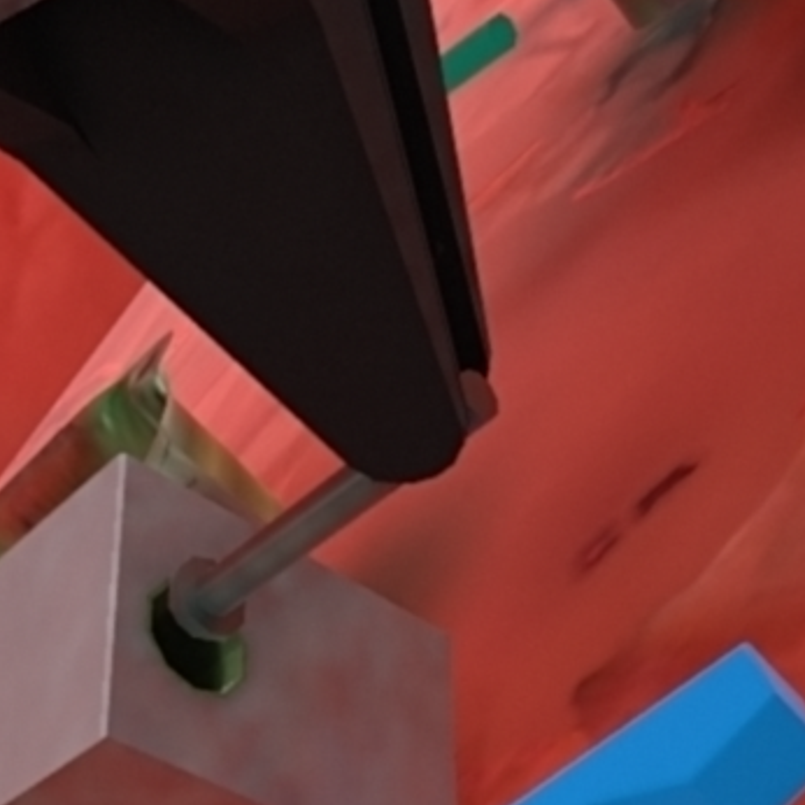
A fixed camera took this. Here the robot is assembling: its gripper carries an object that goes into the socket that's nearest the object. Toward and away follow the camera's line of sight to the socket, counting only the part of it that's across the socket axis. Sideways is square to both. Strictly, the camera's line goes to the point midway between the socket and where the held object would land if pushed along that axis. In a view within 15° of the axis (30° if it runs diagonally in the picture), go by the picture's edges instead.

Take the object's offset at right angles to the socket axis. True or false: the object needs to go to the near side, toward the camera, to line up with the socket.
False
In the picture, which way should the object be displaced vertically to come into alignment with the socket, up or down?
Down
